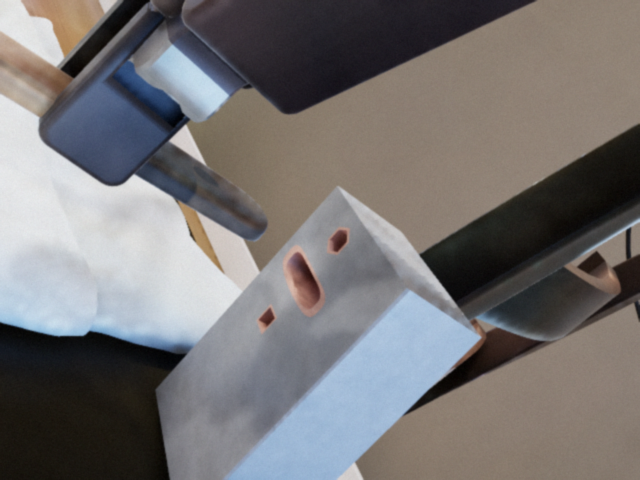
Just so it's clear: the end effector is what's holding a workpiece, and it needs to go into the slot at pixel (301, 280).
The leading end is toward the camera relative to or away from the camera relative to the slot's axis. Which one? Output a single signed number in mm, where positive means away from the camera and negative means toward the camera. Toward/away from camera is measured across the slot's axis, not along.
2.4
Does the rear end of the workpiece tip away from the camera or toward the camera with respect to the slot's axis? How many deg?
1° away
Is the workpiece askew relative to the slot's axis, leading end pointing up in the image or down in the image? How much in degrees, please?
0°
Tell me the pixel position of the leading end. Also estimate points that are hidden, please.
(258, 224)
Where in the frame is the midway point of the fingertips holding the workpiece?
(84, 131)
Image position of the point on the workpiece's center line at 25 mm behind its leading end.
(183, 177)
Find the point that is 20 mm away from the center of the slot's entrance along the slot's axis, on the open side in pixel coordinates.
(248, 248)
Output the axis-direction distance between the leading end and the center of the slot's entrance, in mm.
20.2
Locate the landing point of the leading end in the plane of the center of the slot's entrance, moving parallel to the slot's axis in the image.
(310, 257)
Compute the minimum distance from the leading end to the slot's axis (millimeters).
7.3
